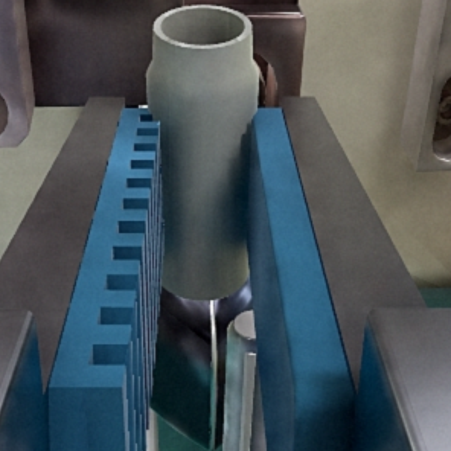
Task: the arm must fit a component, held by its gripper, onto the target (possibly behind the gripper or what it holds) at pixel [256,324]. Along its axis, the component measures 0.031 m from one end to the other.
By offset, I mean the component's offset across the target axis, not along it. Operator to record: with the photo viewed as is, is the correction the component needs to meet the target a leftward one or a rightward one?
Rightward

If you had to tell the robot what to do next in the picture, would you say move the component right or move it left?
I'd say move it right.

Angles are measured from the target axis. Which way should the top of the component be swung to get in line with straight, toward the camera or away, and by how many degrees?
Away from the camera, 6°

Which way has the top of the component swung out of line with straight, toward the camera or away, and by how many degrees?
Toward the camera, 6°

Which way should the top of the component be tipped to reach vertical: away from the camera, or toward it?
away

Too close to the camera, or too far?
Too close.

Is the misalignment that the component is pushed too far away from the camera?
No

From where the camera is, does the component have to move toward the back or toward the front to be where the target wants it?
back
